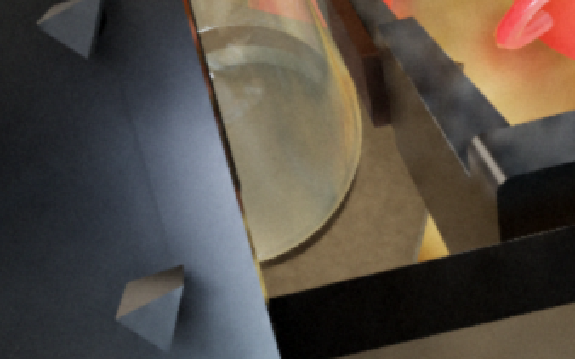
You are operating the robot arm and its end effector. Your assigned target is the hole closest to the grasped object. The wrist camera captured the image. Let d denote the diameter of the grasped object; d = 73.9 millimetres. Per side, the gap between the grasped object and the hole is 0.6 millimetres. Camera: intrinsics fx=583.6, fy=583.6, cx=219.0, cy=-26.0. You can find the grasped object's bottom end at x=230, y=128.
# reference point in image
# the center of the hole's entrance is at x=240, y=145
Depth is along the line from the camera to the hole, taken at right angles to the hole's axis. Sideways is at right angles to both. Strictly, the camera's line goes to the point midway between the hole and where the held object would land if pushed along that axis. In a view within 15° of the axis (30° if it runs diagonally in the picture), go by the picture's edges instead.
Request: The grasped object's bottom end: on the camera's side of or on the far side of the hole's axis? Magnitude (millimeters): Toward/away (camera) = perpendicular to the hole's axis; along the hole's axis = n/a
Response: camera's side, 4.6 mm
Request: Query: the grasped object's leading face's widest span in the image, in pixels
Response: 259 px
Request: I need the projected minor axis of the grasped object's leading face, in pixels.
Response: 238 px
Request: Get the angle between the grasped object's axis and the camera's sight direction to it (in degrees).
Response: 26°
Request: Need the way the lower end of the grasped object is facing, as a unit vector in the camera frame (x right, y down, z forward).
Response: [0.21, 0.61, 0.76]
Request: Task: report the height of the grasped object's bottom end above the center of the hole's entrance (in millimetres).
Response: 23.6 mm
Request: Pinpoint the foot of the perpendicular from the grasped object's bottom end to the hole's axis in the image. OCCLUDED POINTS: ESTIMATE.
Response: x=226, y=114
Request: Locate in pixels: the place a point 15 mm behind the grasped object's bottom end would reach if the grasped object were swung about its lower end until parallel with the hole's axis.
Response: x=220, y=105
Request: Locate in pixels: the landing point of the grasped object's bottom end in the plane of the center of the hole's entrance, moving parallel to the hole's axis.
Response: x=243, y=158
